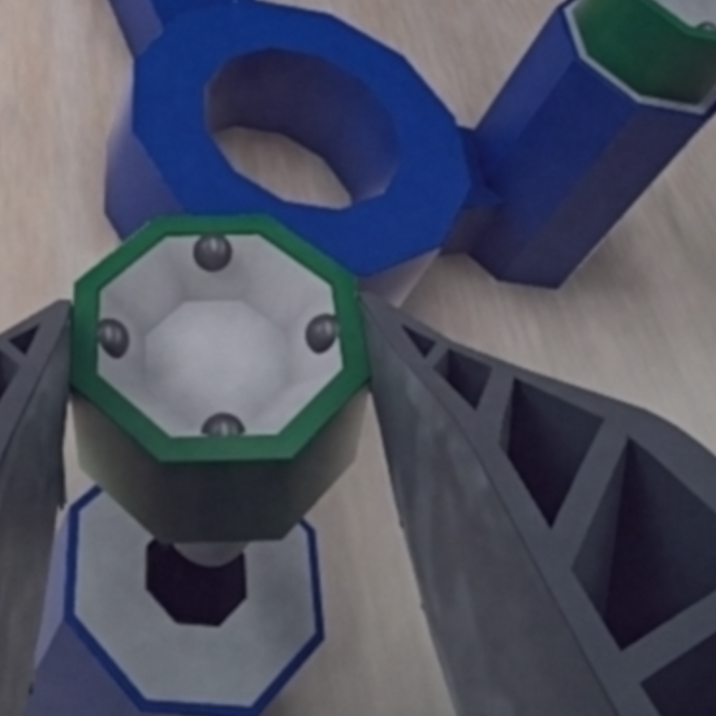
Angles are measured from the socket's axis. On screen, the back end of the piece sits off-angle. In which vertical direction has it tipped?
Up

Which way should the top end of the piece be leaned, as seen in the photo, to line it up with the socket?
Right

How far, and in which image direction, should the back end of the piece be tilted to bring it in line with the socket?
15° to the right

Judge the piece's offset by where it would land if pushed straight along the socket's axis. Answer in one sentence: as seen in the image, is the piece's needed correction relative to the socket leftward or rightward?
Its needed correction is rightward.

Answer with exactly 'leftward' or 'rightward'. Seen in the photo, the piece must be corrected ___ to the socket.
rightward

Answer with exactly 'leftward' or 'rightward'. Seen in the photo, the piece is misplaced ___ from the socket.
leftward

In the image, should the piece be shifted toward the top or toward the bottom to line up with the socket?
Toward the bottom

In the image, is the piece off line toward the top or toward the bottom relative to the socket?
Toward the top

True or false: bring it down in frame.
True
